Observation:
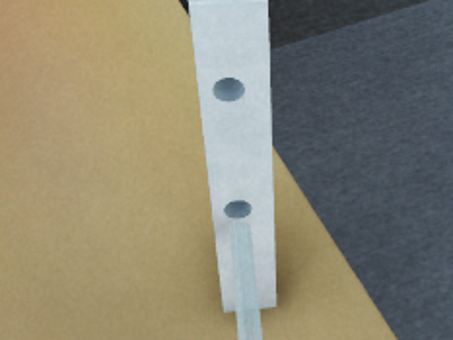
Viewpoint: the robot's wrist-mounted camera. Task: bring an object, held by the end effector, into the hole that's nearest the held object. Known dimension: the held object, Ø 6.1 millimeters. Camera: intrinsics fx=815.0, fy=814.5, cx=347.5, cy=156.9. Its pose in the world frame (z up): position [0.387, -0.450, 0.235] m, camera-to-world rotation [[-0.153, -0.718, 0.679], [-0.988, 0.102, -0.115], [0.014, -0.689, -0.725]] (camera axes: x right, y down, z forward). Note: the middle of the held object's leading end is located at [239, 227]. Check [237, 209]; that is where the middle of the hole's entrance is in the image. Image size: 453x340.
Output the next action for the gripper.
Shift the object 3.6 mm nearer to the camera. Then push it straight in.
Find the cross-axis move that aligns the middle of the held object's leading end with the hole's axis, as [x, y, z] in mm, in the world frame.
[0.0, 0.1, 3.6]
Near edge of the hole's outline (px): [237, 200]
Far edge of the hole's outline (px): [238, 218]
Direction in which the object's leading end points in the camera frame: [-0.16, -0.70, 0.69]
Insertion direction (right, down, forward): [-0.15, -0.72, 0.68]
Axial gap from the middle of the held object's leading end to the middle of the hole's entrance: 3.6 mm
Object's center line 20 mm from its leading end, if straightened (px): [244, 283]
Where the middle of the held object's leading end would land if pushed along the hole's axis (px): [239, 217]
